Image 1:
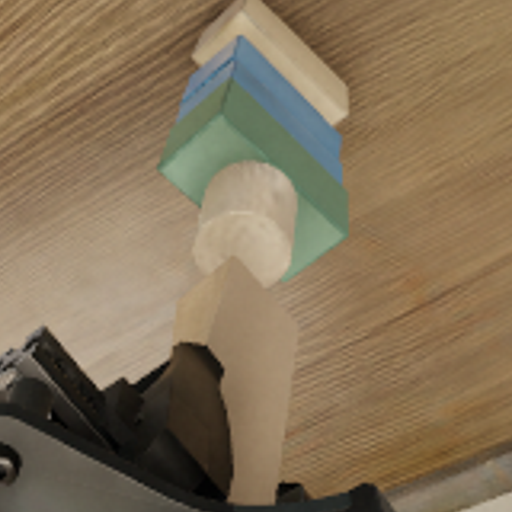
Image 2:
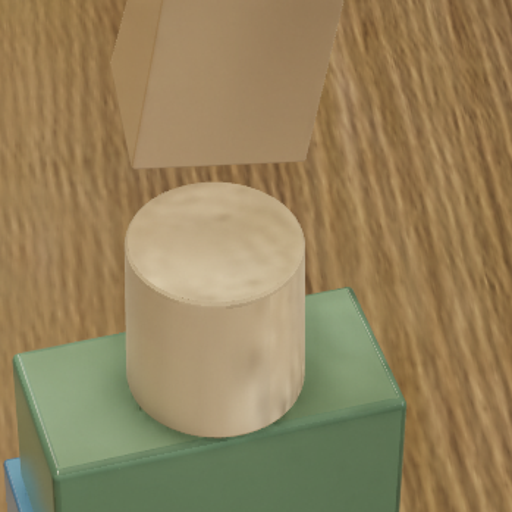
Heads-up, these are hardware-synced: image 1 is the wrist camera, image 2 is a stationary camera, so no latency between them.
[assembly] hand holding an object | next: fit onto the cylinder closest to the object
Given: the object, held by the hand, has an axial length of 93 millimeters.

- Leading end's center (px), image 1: [241, 310]
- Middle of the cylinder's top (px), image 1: [242, 254]
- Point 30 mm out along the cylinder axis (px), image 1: [232, 317]
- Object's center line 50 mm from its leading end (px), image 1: [230, 406]
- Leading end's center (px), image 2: [207, 120]
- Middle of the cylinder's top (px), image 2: [214, 239]
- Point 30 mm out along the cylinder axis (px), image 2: [213, 96]
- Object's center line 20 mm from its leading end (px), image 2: [230, 32]
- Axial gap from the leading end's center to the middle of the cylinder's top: 27 mm
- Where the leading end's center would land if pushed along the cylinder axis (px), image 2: [207, 247]
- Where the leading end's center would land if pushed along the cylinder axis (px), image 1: [249, 254]
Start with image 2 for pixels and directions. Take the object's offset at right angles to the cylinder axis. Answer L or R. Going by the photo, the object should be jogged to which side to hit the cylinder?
R
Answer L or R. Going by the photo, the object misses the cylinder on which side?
L
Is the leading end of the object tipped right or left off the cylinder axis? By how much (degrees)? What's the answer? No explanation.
Left, 10°
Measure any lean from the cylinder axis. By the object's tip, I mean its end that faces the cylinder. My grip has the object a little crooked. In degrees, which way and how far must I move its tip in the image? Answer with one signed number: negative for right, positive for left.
-10°
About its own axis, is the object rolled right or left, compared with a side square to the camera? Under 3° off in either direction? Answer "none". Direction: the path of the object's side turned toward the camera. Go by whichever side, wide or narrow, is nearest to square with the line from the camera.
Right
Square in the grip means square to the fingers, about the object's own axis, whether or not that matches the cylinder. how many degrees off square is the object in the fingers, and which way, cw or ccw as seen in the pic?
6° ccw
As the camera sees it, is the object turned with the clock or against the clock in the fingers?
against
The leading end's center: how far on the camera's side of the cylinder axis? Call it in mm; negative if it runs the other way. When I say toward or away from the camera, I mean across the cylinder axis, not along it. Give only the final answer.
2
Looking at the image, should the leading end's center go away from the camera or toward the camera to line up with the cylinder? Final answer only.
Away
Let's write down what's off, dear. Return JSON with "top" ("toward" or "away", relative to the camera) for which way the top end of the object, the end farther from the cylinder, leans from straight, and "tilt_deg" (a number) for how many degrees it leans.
{"top": "toward", "tilt_deg": 8}
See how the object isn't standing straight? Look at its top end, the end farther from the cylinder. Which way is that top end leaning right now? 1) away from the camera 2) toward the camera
2
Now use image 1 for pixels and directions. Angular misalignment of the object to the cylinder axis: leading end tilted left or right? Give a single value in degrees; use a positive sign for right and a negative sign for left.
-1
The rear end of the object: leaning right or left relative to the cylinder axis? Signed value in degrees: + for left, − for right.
-1
